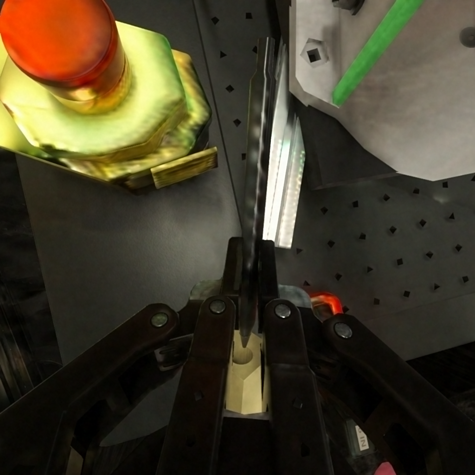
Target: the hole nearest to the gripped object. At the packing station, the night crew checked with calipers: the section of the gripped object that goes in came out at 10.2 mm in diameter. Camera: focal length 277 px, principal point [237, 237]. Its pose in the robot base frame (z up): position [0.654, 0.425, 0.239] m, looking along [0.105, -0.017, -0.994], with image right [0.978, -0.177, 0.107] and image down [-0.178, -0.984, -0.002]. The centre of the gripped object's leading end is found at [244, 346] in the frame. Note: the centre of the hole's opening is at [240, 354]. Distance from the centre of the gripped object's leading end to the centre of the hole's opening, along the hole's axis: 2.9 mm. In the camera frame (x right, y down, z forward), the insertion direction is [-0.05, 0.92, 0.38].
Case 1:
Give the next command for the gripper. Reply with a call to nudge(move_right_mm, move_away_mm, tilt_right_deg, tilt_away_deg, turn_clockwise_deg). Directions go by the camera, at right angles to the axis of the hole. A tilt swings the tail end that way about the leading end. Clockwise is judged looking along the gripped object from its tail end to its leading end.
nudge(-1.8, -3.1, 0, 0, 0)
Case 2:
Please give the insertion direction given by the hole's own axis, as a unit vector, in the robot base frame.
[-0.17, -0.91, -0.38]
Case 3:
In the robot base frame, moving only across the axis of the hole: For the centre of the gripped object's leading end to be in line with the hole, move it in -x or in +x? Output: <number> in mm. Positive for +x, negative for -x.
-2.4
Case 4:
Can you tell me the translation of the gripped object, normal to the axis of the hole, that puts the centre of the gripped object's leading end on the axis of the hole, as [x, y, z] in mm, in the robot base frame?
[-2.4, -0.6, 2.5]
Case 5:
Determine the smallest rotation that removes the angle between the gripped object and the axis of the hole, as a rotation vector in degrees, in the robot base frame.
[0, 0, 0]
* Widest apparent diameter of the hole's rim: 25 px
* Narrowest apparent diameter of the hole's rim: 19 px
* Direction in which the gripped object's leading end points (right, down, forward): [-0.05, 0.92, 0.39]
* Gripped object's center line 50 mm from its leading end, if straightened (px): [250, 267]
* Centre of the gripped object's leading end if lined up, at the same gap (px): [240, 350]
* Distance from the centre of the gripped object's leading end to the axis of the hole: 3.6 mm
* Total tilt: 0 degrees
